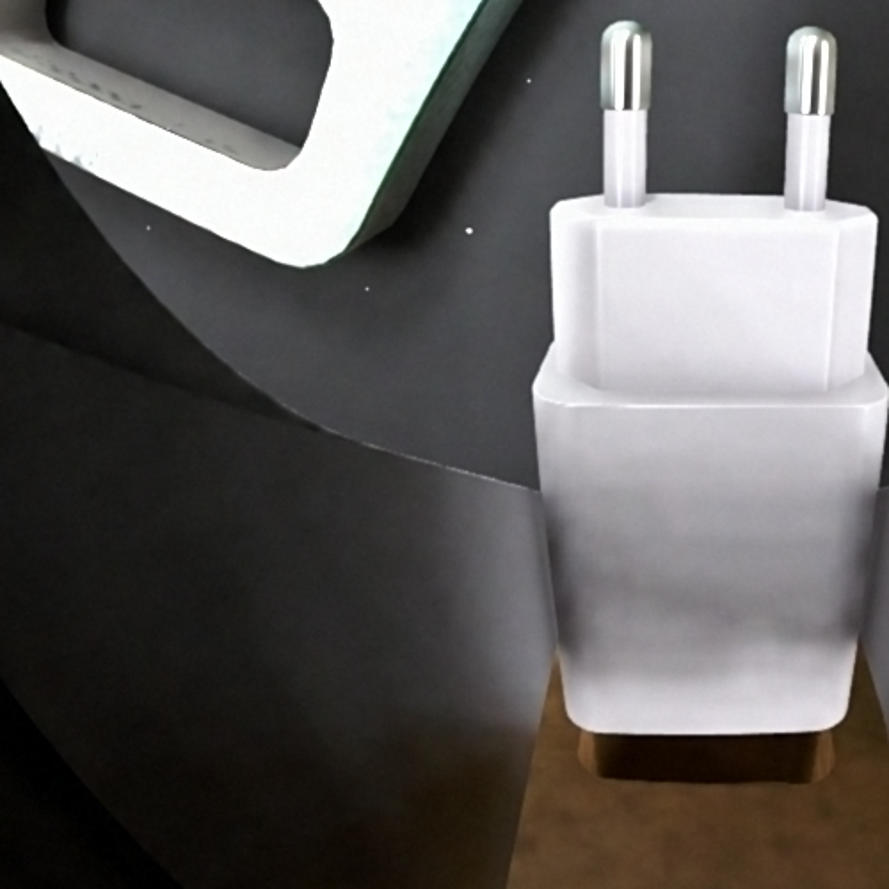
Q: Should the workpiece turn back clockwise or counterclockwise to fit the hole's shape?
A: clockwise

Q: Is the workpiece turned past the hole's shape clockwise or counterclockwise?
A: counterclockwise

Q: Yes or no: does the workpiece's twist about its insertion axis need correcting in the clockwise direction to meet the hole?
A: Yes

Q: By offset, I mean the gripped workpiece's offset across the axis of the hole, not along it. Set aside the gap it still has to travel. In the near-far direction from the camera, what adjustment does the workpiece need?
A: Move it farther from the camera.
